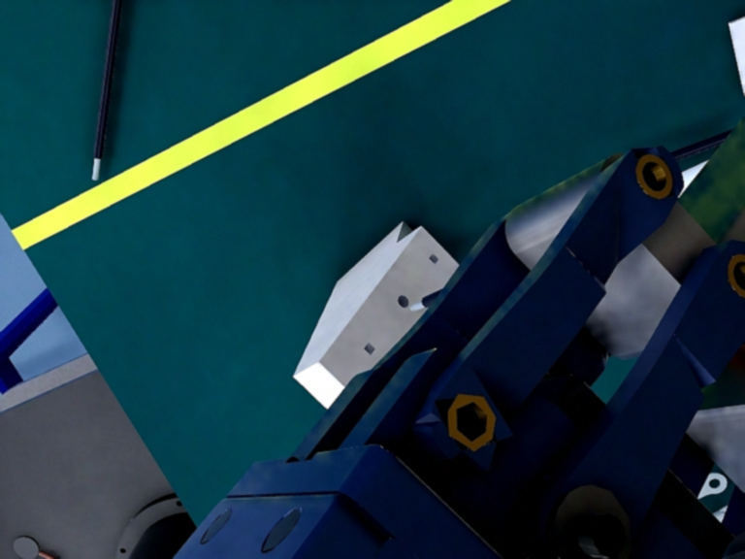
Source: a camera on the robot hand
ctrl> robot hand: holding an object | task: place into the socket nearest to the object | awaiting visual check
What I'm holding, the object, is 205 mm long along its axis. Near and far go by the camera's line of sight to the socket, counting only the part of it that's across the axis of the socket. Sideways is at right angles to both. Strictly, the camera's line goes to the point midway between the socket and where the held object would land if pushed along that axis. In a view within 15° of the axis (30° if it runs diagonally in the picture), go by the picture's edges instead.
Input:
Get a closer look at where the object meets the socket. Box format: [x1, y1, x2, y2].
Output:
[350, 270, 450, 370]
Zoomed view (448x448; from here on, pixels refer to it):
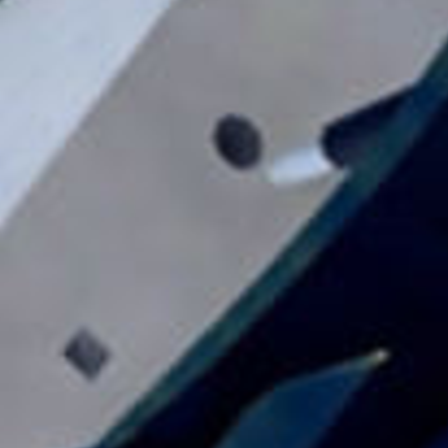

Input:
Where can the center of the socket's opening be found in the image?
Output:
(238, 142)

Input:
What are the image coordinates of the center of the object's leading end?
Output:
(281, 172)

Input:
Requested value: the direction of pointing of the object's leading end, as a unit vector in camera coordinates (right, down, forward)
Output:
[-0.43, 0.23, 0.87]

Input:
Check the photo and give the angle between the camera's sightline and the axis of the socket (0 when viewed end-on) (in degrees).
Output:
41

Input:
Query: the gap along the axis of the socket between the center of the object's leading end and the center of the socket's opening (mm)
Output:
9.4

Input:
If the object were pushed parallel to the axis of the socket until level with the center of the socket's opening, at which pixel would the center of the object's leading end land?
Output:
(214, 210)

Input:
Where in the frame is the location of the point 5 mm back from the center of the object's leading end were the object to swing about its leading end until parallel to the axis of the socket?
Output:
(318, 150)

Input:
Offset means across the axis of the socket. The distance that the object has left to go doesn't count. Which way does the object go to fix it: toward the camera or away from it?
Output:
Away from the camera, 5.9 mm.

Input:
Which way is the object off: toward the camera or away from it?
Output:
Toward the camera, 5.9 mm.

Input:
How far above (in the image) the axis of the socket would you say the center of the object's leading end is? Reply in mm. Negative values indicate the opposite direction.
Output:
-3.8

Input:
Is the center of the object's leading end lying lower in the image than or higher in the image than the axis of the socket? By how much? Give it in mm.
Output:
3.8 mm lower

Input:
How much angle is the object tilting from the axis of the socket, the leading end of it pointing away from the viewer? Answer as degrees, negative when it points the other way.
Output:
+10

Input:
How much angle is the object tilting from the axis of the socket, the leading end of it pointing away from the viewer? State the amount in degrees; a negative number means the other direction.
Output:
+10
